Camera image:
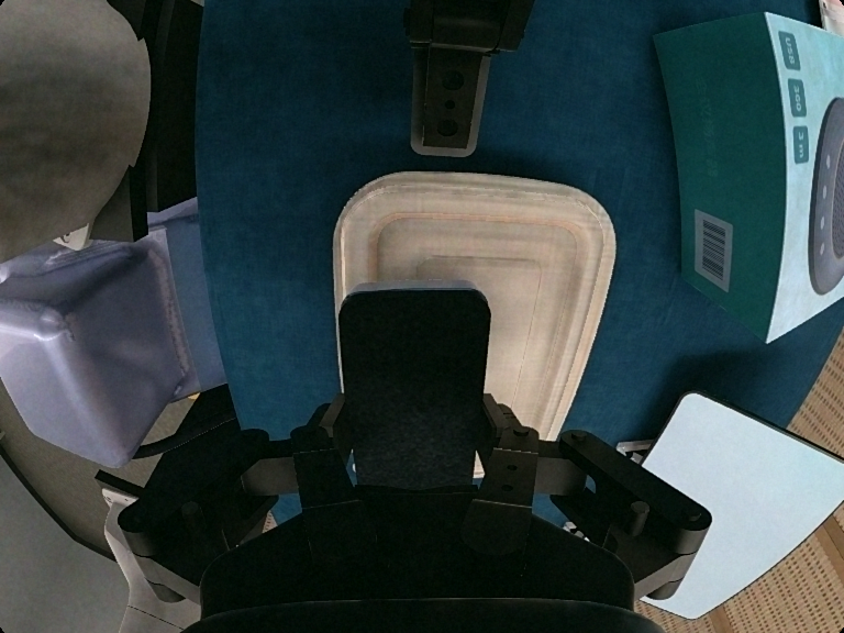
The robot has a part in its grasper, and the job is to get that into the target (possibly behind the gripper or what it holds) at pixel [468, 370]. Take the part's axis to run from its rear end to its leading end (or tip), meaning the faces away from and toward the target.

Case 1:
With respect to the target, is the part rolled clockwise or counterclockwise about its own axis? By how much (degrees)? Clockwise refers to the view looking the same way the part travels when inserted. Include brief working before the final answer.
Across its leading end, its midline runs from (355, 400) to (472, 399)
Matched to the target, that would run from (355, 398) to (472, 401)
So it's rolled about 2° counterclockwise
=> 2° counterclockwise

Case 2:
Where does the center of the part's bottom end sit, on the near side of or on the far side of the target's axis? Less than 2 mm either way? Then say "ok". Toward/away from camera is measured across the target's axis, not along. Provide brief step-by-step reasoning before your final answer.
Leading end at (413, 400), target at (468, 370)
Gap along the axis ≈ 14.3 mm
Pushed straight in, it lands at (413, 381)
Its miss has a component of 4.1 px to the far side
Scale that way ≈ 1.6 px/mm
Offset = 4.1 / 1.6 = 2.6 mm
=> Far side

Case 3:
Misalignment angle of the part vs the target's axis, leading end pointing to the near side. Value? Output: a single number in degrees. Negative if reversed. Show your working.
Leading end at (413, 400)
20 mm back along its center line: (414, 427)
If it were straight, that would be at (414, 432)
The difference has a component of 4.3 px to the near side
At about 1.65 px/mm, that's 4.3 / 1.65 = 2.6 mm
Its rear end leans asin(2.6 / 20) = 7° that way, so its leading end points to the far side
=> -7

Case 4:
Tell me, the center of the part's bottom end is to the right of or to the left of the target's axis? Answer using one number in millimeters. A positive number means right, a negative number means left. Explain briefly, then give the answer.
Leading end at (413, 400), target at (468, 370)
Gap along the axis ≈ 14.3 mm
Pushed straight in, it lands at (413, 381)
Its miss has a component of 56.3 px left
Scale that way ≈ 2.05 px/mm
Offset = 56.3 / 2.05 = 27.5 mm
=> -27.5
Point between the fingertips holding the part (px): (414, 417)
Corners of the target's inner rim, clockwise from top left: (367, 209), (594, 225), (526, 463), (376, 466)
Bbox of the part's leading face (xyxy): [346, 279, 481, 484]
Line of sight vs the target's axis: 38°
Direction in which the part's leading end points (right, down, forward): [-0.03, -0.36, 0.93]
